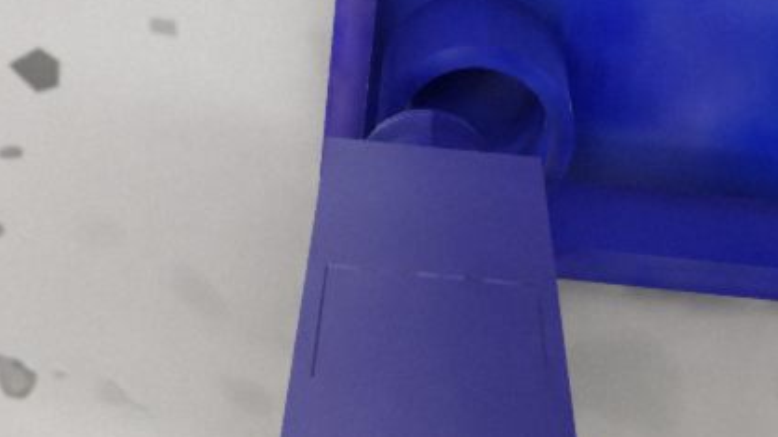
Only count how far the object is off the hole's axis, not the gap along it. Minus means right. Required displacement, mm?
-7.9 mm
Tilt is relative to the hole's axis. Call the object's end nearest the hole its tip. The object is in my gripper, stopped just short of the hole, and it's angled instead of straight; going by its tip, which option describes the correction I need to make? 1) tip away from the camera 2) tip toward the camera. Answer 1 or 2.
2
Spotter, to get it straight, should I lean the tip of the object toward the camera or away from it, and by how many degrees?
Toward the camera, 2.2°
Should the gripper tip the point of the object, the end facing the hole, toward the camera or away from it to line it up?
Toward the camera
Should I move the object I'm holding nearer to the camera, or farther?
I should move it farther.
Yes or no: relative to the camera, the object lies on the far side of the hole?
No
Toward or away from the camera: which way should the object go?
Away from the camera
